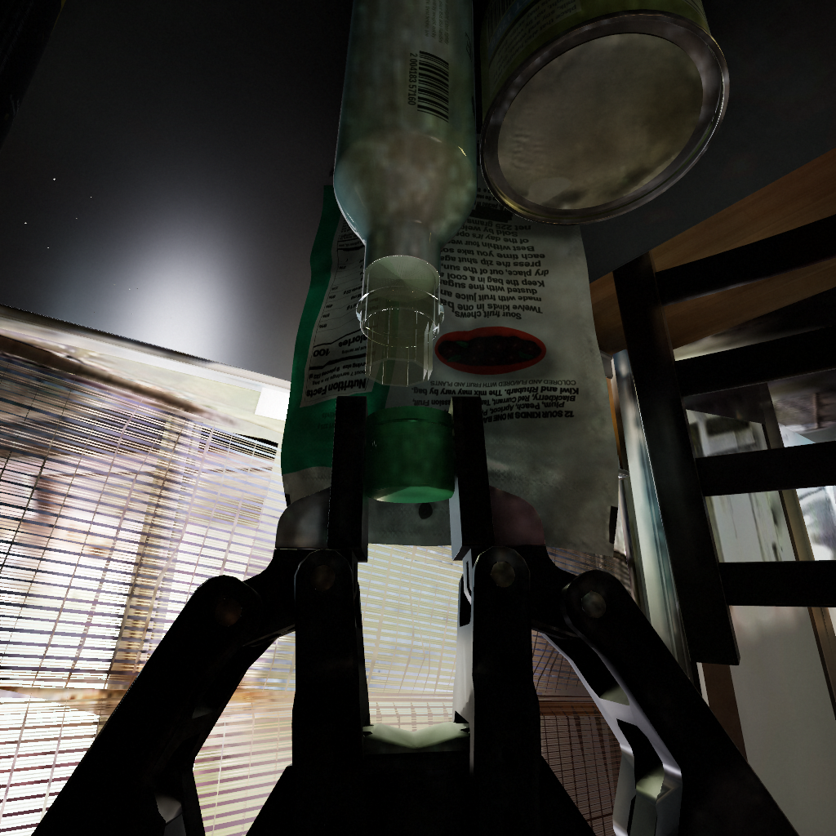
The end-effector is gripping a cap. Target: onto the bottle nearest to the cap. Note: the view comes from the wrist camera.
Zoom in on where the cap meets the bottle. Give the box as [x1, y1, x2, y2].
[240, 290, 510, 560]
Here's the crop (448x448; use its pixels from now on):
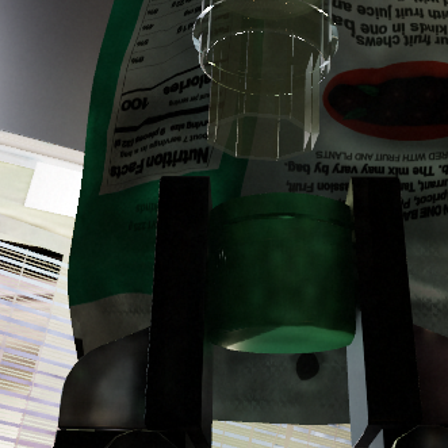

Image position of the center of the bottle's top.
(261, 138)

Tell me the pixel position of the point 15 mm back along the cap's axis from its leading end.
(283, 310)

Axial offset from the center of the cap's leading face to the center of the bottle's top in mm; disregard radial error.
16.8 mm

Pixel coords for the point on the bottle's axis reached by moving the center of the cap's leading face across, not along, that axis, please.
(258, 229)

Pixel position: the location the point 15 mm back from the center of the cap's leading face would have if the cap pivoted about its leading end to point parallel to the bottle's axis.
(280, 310)

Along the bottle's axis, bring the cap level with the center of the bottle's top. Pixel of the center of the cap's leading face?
(285, 126)

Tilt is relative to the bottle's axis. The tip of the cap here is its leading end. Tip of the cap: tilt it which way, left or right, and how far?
2° to the right

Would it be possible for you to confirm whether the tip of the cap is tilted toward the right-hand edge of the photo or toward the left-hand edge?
It is tilted toward the left-hand edge.

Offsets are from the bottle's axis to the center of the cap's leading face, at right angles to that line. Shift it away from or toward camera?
Away

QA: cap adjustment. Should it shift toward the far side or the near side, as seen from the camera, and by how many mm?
Far side, 5.2 mm
